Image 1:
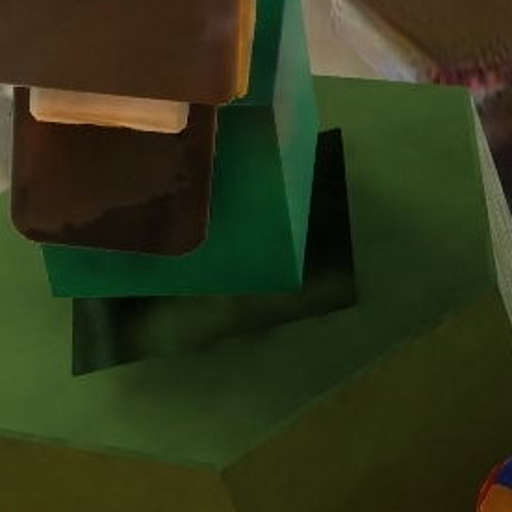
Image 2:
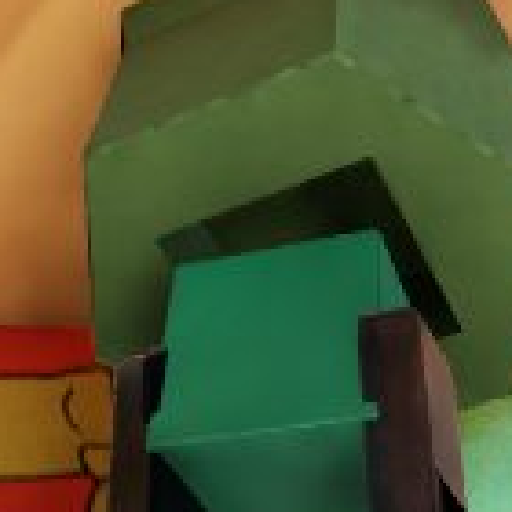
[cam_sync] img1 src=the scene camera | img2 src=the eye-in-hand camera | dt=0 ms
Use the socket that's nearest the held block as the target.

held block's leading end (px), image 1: (188, 210)
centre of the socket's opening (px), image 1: (209, 248)
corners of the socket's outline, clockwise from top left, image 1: (75, 196), (341, 126), (357, 305), (71, 377)
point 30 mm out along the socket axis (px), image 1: (130, 54)
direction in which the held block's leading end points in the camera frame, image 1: [0.14, 0.71, 0.69]
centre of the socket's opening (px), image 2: (311, 286)
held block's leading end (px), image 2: (307, 311)
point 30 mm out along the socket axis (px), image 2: (302, 436)
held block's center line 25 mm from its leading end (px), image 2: (299, 464)
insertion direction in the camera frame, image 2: [0.07, -0.58, 0.81]
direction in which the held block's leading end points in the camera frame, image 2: [0.07, -0.73, 0.68]
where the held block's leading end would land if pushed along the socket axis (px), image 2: (309, 282)
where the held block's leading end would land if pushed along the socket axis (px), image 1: (204, 250)
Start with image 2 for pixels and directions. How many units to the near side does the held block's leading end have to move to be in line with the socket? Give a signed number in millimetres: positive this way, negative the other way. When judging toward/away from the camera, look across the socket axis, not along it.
-1
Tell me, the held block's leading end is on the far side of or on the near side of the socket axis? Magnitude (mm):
near side, 1 mm
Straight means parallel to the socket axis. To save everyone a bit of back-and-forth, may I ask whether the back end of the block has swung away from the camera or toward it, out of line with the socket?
Away
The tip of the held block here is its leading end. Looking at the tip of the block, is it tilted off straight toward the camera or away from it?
Toward
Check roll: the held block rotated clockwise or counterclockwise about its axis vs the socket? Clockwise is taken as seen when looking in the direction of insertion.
clockwise
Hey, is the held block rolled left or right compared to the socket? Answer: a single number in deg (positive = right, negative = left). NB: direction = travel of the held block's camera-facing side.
+8
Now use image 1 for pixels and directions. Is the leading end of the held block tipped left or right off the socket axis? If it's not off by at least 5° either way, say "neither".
left
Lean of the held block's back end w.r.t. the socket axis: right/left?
right
